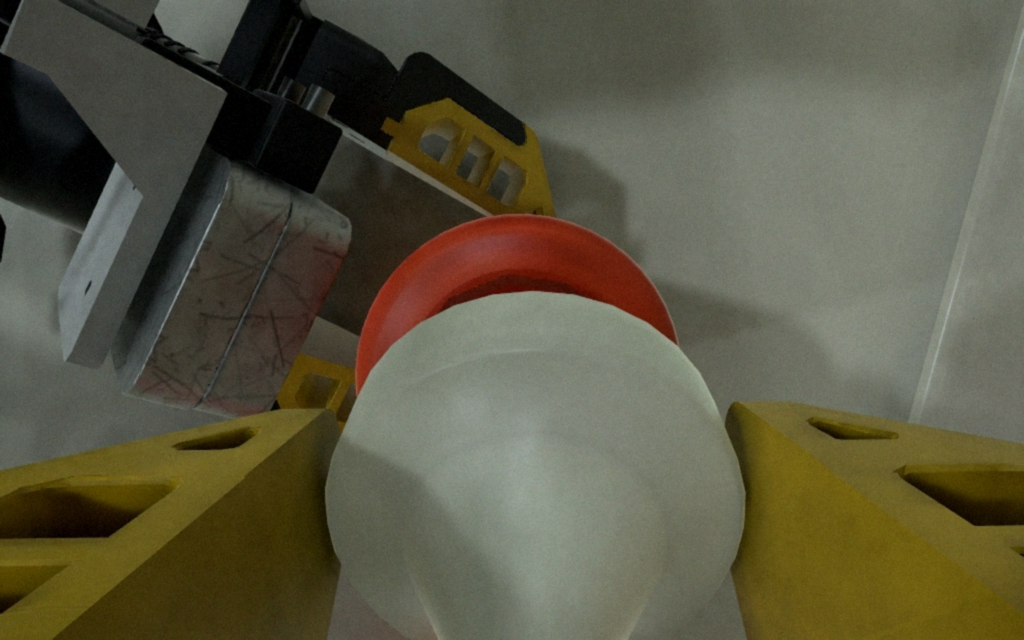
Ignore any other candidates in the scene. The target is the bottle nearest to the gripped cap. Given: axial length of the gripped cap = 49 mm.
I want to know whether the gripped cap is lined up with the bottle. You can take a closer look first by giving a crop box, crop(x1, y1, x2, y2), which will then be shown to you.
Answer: crop(330, 100, 870, 640)
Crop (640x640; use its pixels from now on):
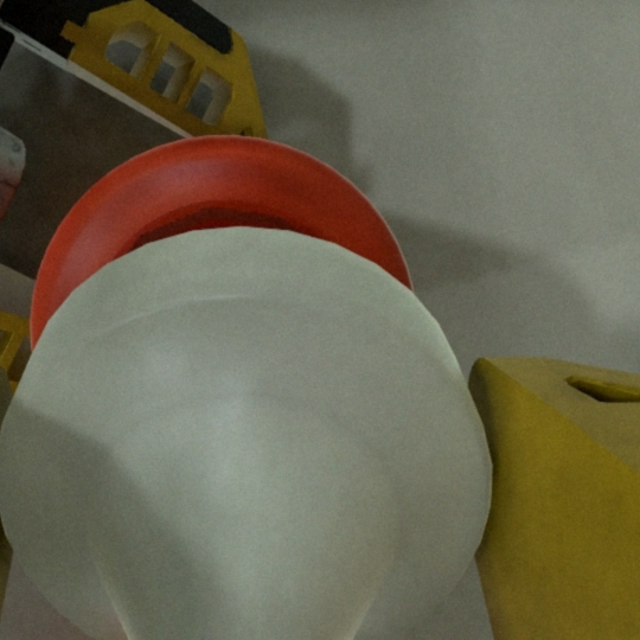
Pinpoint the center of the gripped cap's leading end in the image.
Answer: (241, 421)
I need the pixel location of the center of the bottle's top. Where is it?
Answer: (226, 347)
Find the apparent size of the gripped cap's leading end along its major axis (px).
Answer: 436 px
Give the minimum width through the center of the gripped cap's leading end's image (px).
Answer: 362 px
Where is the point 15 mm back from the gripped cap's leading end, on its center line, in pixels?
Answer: (240, 536)
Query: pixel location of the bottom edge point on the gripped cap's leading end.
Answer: (241, 584)
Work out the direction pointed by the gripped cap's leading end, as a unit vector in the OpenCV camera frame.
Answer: [0.04, -0.42, 0.91]
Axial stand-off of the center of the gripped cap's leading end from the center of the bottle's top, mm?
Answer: Unclear from nearly end-on: about 20 to 32 mm. A look from the side would settle it.
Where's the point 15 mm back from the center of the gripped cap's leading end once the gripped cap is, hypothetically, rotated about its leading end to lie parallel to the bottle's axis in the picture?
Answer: (252, 475)
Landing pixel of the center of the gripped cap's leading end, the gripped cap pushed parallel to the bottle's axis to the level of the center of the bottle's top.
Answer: (230, 362)
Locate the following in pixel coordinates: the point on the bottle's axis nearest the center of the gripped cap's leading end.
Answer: (237, 402)
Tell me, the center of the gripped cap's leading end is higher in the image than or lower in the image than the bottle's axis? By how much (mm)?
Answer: lower, 2 mm
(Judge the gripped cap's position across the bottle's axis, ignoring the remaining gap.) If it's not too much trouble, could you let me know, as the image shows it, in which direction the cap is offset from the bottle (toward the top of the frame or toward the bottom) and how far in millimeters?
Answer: Toward the bottom of the frame, 2 mm
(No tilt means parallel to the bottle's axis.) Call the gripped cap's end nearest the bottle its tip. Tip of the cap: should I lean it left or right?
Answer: Left.
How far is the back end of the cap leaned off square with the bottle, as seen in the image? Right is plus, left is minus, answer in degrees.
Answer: -3°
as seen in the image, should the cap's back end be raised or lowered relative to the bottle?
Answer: it should be raised.
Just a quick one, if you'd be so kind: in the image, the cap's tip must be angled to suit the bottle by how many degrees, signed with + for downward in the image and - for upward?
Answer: +20°
